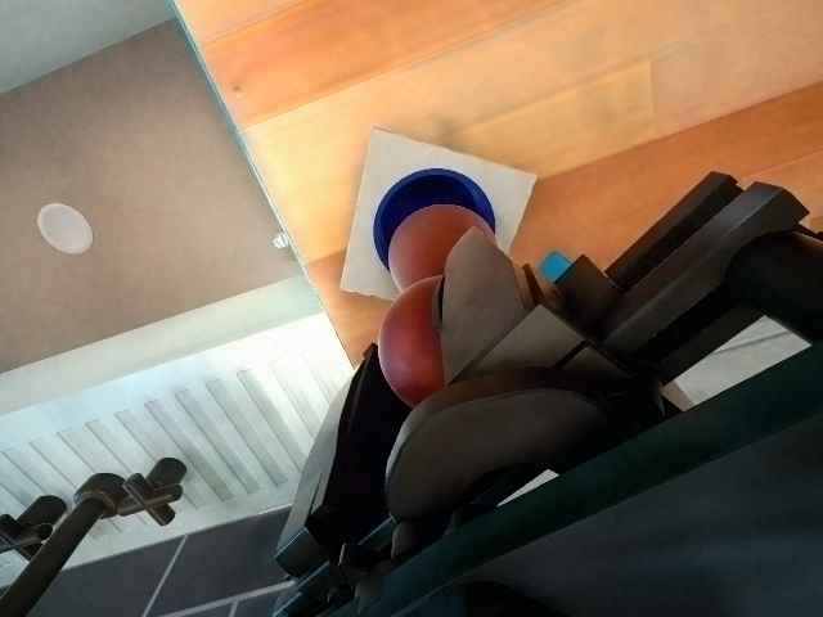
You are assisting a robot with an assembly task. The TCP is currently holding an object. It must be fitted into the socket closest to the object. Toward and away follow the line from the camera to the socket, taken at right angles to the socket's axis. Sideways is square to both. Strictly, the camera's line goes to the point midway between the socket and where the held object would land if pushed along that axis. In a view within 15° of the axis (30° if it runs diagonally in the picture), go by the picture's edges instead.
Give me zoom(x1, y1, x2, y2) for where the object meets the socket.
zoom(330, 160, 550, 380)
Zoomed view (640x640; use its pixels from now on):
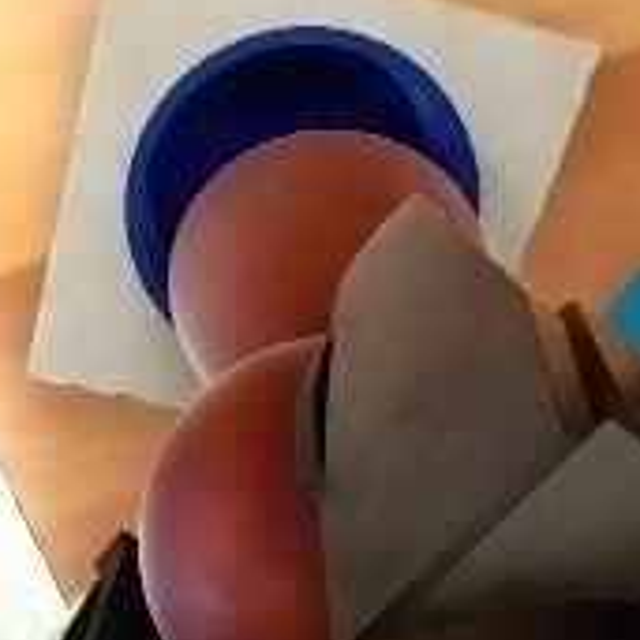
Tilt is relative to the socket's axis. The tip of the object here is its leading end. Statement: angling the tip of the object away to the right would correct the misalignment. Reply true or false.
false
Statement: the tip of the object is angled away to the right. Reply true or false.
true
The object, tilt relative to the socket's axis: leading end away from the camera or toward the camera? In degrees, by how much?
Toward, 2°
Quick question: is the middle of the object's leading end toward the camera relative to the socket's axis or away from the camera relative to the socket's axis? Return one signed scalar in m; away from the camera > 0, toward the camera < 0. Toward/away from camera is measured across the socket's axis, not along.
+0.0071
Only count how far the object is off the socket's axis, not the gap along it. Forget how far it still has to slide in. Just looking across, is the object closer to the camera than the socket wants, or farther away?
farther away
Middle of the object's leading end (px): [327, 286]
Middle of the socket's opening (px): [303, 214]
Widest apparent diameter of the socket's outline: 327 px
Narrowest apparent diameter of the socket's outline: 314 px
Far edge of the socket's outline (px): [360, 351]
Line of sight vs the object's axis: 21°
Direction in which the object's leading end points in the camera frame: [0.06, -0.48, 0.88]
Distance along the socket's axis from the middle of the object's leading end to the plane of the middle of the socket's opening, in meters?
Unclear from nearly end-on: about 0.0010 to 0.0170 m. A side view would settle it.
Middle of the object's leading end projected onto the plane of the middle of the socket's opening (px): [318, 265]
